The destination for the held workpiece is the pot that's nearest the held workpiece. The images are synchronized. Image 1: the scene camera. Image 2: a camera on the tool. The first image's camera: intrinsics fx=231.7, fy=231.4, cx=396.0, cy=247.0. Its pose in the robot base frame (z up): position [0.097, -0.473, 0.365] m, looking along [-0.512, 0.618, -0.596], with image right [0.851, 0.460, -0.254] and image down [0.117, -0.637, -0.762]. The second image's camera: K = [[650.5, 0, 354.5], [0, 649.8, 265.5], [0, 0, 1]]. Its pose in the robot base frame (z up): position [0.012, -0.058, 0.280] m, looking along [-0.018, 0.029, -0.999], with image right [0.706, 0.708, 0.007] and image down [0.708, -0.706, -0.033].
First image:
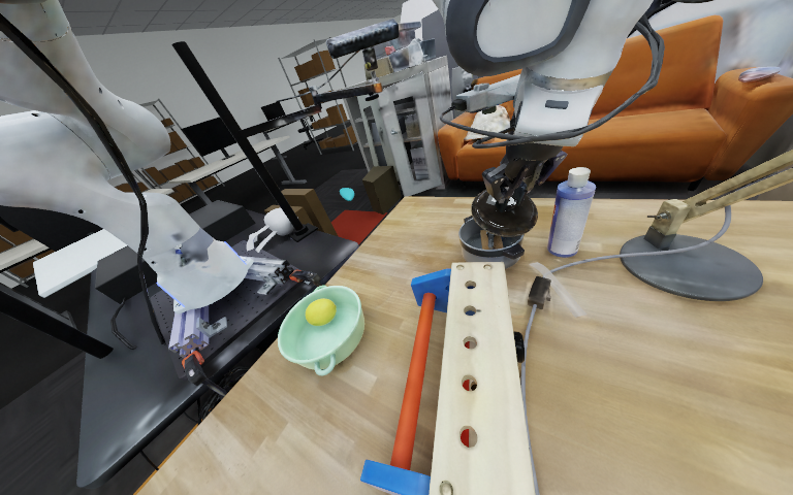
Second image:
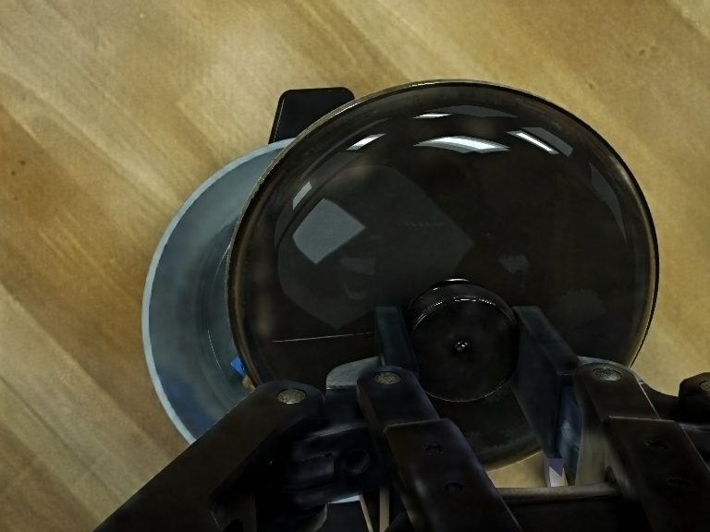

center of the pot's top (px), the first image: [490, 230]
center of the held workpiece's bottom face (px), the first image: [503, 211]
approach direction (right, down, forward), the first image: [0.25, 0.76, 0.60]
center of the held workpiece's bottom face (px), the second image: [440, 297]
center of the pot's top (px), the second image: [326, 317]
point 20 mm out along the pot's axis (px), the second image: [324, 320]
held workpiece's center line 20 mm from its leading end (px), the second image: [452, 328]
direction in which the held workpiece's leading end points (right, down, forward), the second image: [-0.03, -0.37, 0.93]
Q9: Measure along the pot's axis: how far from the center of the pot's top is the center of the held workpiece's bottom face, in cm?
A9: Hard to tell from this far: about 0.00 to 3.80 cm. A closer look would help.
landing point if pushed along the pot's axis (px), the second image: [429, 296]
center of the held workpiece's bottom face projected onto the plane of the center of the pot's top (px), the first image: [502, 222]
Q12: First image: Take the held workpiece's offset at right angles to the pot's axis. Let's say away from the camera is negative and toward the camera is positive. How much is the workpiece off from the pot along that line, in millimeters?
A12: -25.7 mm
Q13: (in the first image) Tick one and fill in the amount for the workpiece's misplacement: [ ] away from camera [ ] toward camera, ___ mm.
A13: Away from camera, 25.7 mm
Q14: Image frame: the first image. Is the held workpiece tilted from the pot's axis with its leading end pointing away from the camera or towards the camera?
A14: away
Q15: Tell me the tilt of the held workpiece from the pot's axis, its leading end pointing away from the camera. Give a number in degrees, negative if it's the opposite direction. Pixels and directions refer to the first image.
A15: 19
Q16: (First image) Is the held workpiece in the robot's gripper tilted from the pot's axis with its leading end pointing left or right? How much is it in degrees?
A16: left, 14°
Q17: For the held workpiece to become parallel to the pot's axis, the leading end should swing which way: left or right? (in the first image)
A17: right
